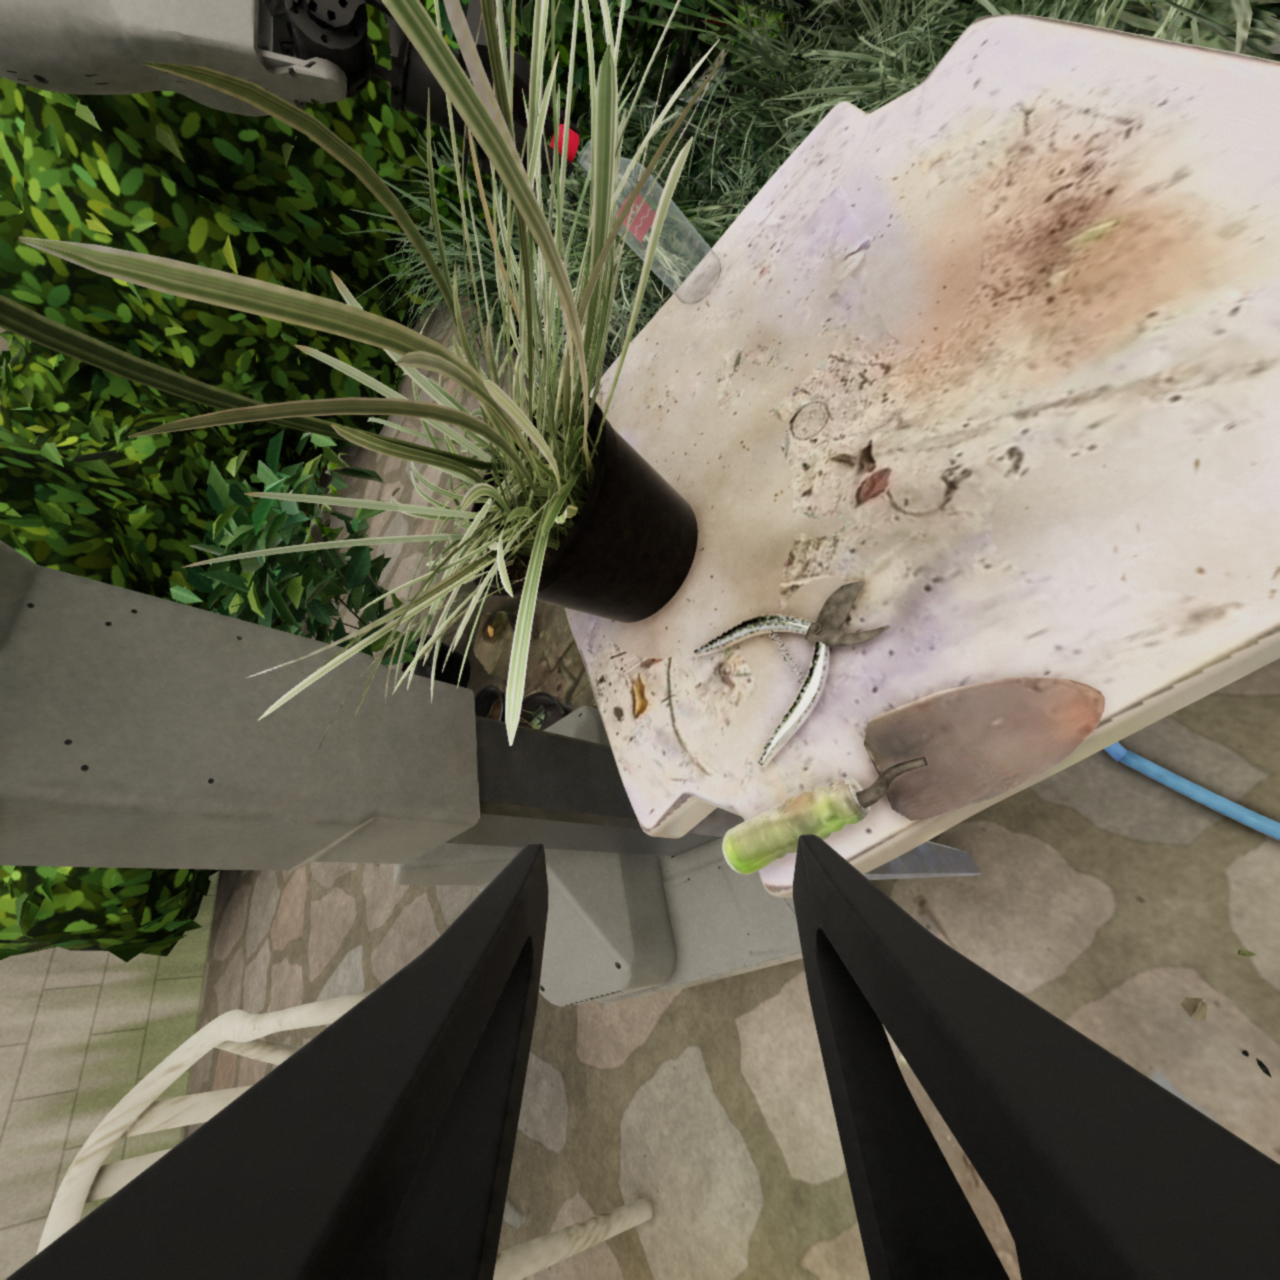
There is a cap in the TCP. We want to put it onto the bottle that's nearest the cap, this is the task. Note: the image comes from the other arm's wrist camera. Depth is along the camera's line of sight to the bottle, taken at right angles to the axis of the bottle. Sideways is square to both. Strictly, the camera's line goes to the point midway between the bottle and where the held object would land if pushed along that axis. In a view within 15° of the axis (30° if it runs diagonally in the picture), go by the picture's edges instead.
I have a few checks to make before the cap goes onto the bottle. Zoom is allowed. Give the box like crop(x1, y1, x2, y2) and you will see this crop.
crop(530, 90, 630, 190)
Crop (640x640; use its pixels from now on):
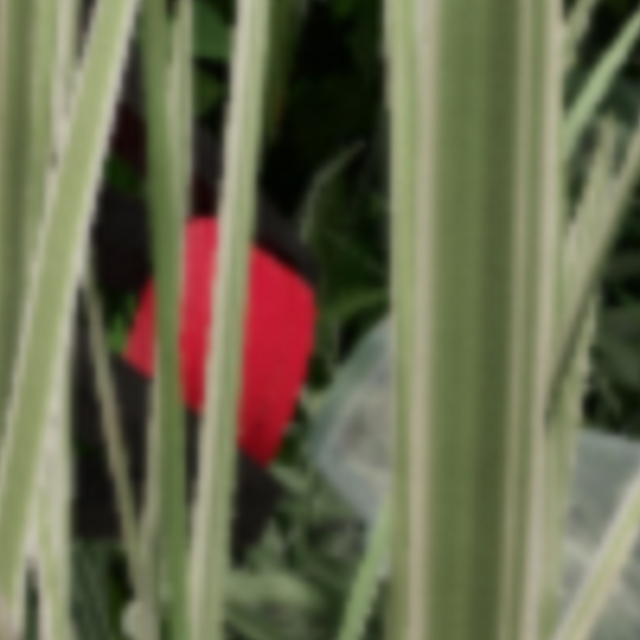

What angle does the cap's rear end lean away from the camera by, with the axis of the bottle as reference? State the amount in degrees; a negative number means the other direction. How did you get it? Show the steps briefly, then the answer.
If it were straight, the cap would be seen about 73° from end-on
It's seen about 73° from end-on
Its rear end leans 73 - 73 = 0°
=> 0

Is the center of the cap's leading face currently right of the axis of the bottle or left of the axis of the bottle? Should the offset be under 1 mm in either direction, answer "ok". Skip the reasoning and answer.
left
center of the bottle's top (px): (361, 386)
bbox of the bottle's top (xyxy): [306, 308, 417, 464]
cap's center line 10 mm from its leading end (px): (205, 360)
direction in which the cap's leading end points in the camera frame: [0.80, 0.14, 0.58]
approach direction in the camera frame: [0.67, 0.28, 0.68]
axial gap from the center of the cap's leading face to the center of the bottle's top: 10.0 mm
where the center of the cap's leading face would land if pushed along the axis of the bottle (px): (310, 453)
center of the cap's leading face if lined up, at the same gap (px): (313, 332)
